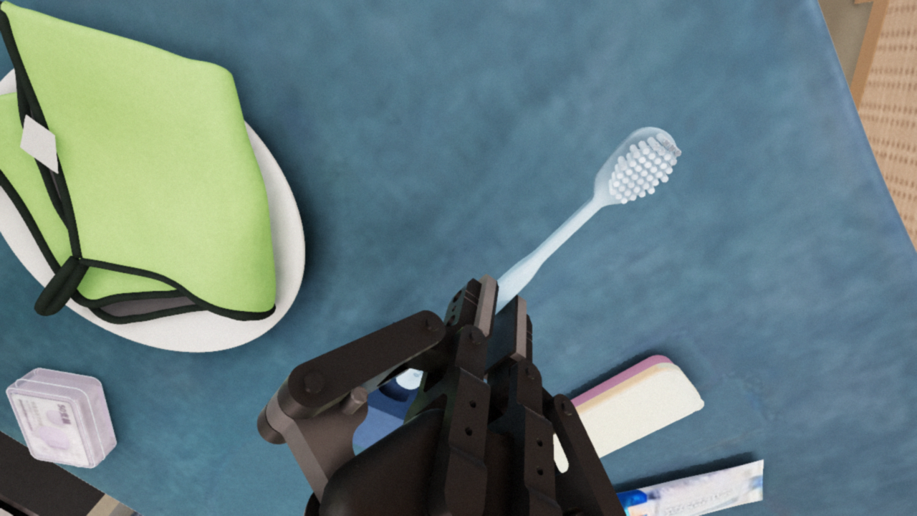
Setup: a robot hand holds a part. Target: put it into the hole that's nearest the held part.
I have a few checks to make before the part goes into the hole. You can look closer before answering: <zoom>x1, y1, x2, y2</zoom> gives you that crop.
<zoom>340, 340, 440, 440</zoom>
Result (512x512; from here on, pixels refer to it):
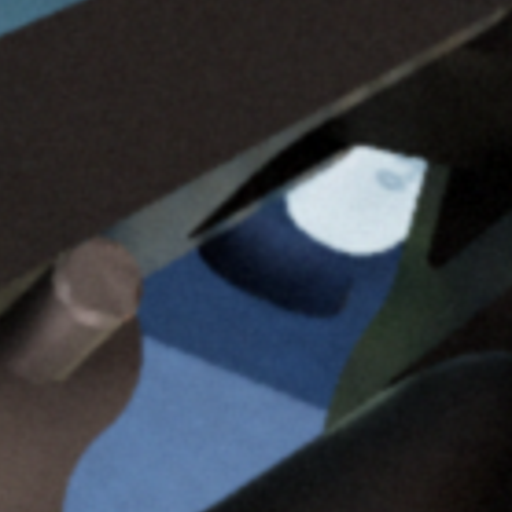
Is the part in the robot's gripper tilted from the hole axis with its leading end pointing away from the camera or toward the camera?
away
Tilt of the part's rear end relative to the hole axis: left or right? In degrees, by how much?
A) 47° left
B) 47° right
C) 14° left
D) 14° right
D
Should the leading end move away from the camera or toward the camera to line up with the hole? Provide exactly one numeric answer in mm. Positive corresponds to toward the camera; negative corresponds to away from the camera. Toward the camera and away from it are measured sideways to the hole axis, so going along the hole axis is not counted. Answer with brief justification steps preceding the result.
Leading end at [314, 229], hole at [276, 262]
Gap along the axis ≈ 13.8 mm
Pushed straight in, it lands at [270, 309]
Its miss has a component of 43.5 px toward the camera
Scale that way ≈ 6.27 px/mm
Offset = 43.5 / 6.27 = 6.9 mm
Answer: -6.9
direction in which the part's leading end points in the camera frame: [-0.58, 0.61, 0.54]
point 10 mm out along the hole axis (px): [306, 206]
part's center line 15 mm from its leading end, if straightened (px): [364, 138]
